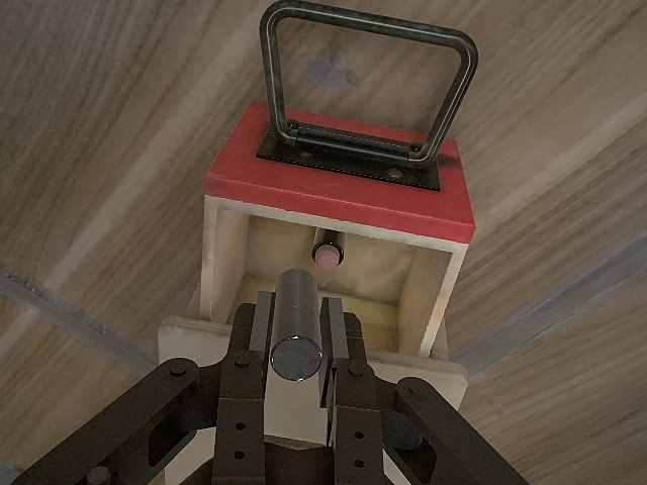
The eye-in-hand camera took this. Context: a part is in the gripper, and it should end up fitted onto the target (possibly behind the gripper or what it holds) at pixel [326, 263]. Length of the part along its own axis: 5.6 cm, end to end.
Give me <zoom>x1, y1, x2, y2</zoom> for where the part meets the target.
<zoom>230, 210, 380, 360</zoom>
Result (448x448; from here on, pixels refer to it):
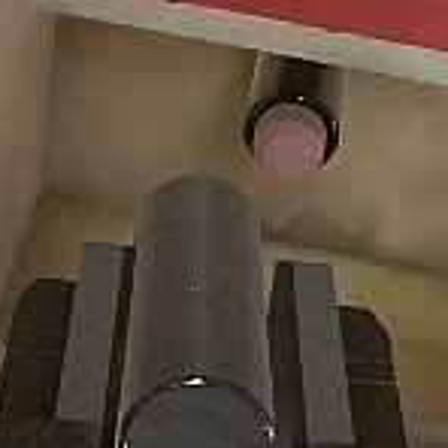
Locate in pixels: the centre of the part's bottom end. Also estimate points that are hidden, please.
(196, 233)
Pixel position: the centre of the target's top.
(286, 160)
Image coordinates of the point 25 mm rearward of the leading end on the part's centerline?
(196, 315)
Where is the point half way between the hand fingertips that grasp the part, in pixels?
(199, 344)
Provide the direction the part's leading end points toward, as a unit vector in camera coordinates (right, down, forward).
[-0.05, -0.36, 0.93]
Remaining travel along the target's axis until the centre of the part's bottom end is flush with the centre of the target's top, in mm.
28 mm
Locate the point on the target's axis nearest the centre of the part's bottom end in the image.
(268, 273)
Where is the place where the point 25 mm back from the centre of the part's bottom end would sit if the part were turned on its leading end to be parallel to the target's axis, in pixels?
(169, 350)
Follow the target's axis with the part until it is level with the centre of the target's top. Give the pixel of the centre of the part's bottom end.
(220, 122)
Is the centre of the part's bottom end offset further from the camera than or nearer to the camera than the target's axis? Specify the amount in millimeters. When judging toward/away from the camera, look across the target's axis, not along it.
5 mm nearer
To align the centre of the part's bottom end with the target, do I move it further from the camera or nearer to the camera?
further
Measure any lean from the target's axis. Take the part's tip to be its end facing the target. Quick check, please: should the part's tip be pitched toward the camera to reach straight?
Yes
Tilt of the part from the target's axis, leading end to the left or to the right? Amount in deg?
6 degrees left
